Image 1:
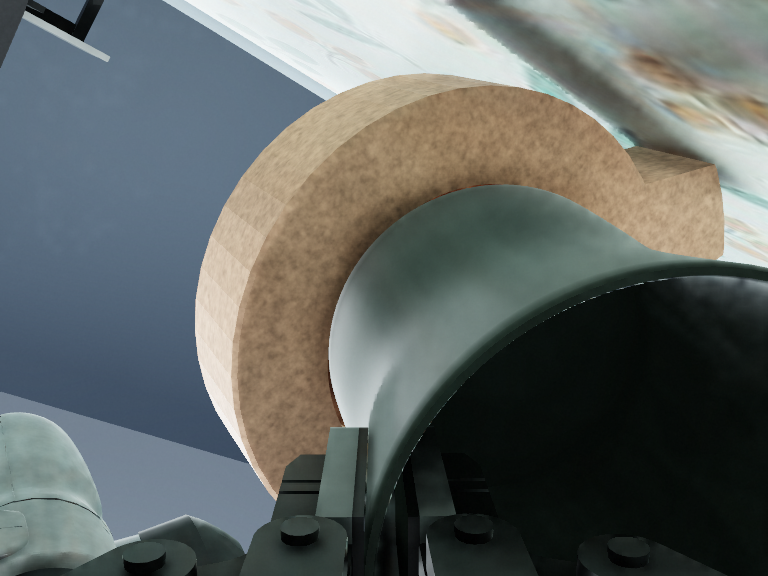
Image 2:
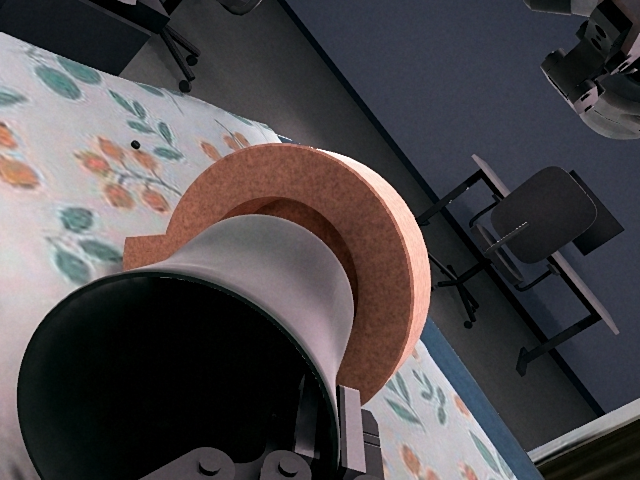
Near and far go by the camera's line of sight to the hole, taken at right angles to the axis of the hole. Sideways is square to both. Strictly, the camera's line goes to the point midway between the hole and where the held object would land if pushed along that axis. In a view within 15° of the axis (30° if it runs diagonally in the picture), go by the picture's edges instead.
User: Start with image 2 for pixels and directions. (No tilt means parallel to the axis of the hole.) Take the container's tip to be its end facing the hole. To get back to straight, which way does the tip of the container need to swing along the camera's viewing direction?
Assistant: Toward the camera
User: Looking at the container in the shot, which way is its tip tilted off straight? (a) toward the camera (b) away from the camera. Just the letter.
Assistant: b
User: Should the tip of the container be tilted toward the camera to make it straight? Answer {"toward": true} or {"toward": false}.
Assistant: {"toward": true}
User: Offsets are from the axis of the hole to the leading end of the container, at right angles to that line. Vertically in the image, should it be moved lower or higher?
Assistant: Higher
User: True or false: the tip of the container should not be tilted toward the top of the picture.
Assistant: True
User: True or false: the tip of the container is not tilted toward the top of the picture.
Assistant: False
